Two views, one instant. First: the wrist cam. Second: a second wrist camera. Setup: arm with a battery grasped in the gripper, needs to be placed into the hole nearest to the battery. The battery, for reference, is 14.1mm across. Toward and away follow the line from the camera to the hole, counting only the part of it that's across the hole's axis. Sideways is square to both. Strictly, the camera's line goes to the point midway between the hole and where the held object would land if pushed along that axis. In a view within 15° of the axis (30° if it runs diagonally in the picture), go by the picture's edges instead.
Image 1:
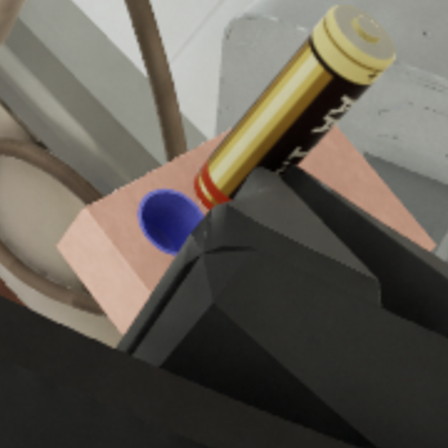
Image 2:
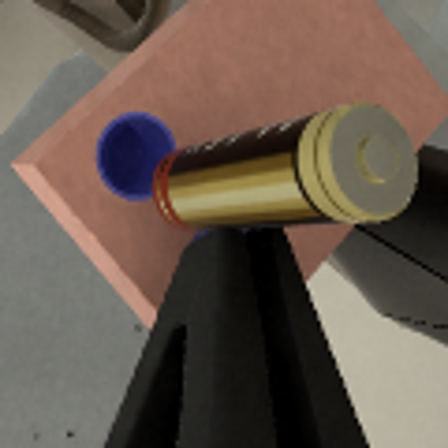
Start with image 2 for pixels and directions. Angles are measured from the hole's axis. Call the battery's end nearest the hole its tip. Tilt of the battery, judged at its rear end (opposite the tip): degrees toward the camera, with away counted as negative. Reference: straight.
-3°
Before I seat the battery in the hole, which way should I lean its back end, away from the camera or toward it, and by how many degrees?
Toward the camera, by 3 degrees.
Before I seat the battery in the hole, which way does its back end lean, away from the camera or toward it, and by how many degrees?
Away from the camera, by 3 degrees.
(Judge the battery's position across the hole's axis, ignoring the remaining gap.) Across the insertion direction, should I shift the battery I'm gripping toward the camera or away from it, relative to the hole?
I should shift it toward the camera.
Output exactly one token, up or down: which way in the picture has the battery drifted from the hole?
down
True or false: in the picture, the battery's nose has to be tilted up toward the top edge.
True
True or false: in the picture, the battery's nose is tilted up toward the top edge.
False
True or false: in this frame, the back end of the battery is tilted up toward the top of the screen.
True
